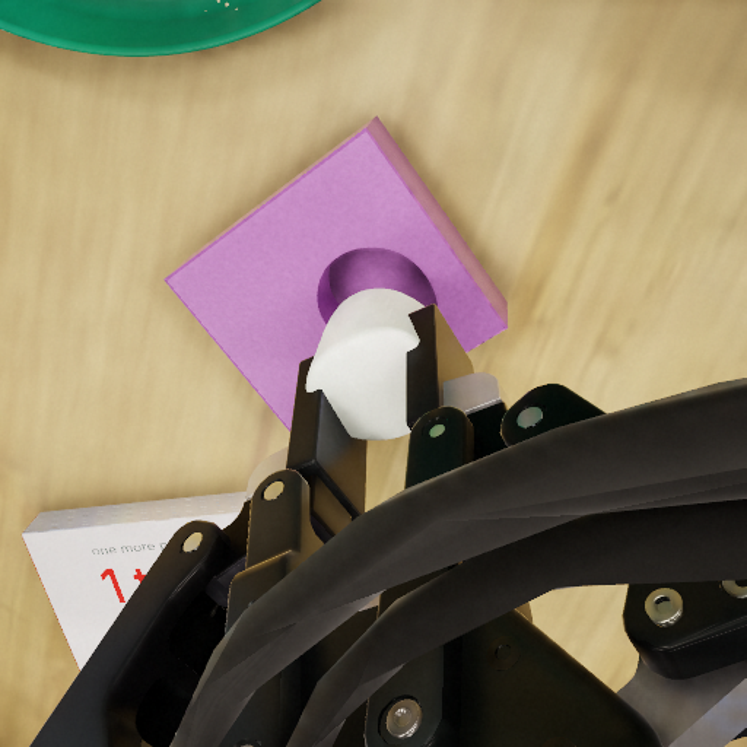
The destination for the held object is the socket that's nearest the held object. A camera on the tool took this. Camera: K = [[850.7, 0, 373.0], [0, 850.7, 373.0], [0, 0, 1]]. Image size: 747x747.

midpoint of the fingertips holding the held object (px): [387, 363]
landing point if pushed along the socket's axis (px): [395, 316]
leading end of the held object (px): [388, 337]
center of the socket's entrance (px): [377, 302]
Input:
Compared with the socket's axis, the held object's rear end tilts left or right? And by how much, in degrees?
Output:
0°
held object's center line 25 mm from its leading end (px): [374, 380]
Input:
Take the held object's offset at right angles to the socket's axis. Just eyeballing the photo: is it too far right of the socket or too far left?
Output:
It's too far right.
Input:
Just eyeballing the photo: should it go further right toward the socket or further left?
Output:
It should go further left.
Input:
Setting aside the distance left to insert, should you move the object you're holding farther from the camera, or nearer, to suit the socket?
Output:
Nearer
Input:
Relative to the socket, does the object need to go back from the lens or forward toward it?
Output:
Forward toward the lens, 2.1 mm.
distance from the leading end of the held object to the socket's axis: 6.0 mm
